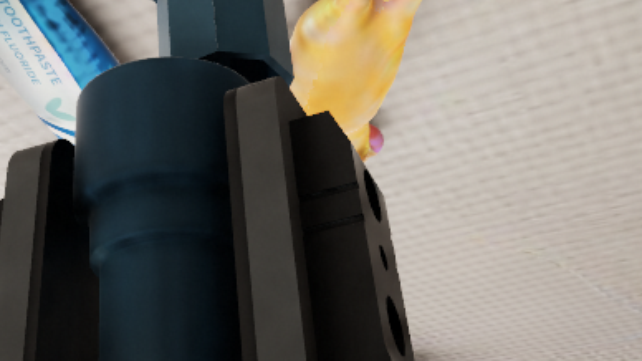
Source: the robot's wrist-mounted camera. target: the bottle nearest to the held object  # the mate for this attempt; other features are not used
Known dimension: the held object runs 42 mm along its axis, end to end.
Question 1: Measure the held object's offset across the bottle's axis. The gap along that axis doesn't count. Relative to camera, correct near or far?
Far
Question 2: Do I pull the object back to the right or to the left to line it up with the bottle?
right
